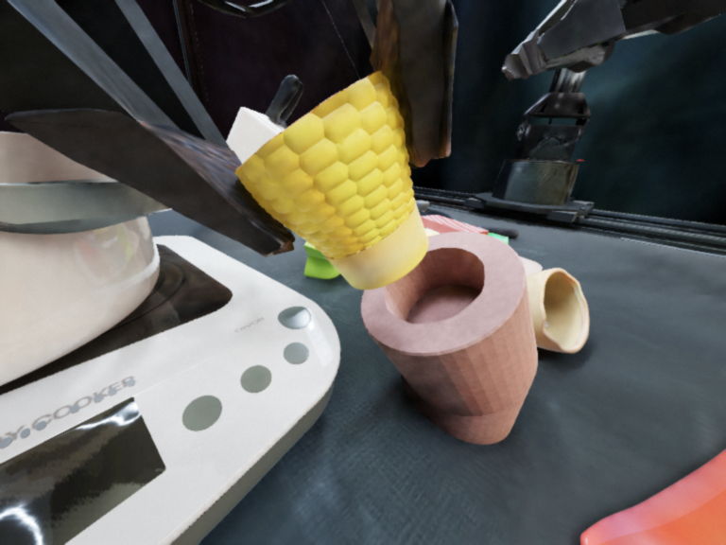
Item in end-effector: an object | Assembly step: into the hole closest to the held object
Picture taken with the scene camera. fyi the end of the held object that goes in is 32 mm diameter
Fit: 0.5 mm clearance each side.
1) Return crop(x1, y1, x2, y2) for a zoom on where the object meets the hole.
crop(250, 0, 630, 380)
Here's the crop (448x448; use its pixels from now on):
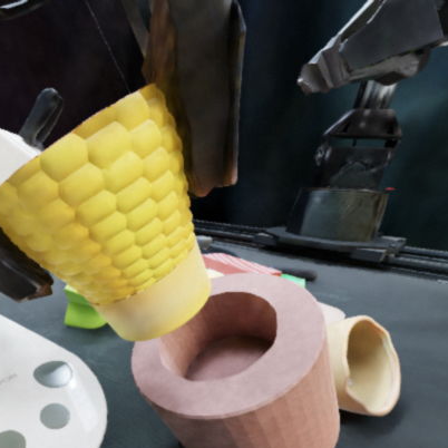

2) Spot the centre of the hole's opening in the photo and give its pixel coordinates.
(213, 331)

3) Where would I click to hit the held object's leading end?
(162, 305)

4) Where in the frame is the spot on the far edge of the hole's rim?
(194, 301)

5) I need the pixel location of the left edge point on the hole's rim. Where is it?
(159, 357)

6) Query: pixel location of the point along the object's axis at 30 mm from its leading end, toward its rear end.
(94, 192)

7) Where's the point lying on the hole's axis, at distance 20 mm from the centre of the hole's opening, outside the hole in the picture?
(186, 274)

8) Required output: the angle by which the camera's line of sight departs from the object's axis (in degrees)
62°

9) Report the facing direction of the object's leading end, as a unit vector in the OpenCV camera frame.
[0.50, 0.74, 0.46]

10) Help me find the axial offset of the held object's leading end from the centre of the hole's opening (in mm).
16 mm

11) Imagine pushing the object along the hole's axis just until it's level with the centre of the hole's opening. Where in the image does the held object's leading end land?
(185, 347)

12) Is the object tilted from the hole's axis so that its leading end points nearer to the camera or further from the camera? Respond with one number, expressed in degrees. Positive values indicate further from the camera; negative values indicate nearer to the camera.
-5

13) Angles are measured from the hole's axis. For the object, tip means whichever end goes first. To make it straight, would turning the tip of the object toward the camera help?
No

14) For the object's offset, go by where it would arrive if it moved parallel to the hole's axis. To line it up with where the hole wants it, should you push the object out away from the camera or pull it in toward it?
Push out

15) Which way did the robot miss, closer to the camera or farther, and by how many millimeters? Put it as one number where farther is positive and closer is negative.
-1 mm
